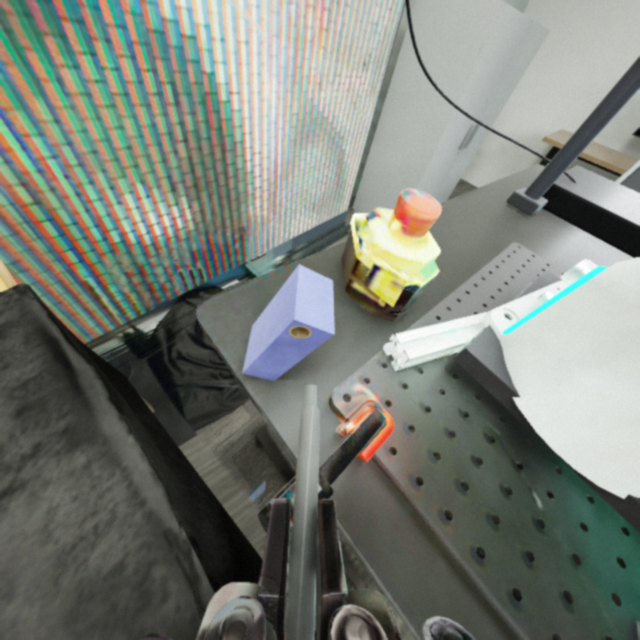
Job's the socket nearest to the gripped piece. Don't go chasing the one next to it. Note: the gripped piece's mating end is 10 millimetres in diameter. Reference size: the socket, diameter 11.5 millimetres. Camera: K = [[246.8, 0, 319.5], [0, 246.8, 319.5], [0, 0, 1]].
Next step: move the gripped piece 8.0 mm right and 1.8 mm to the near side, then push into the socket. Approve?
Not yet. That move goes the wrong way. Shift the gripped piece 8.0 mm left and 1.8 mm to the near side. Then slide it straight in.
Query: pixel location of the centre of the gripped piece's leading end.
(311, 386)
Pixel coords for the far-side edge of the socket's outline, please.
(300, 337)
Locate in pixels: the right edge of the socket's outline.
(309, 332)
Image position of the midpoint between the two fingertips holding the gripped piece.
(304, 529)
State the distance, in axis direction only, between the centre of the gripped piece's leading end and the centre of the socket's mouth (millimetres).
33.8
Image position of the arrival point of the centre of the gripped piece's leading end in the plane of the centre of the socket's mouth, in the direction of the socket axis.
(313, 334)
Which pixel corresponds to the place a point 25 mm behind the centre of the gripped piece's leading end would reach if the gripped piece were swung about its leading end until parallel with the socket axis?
(309, 436)
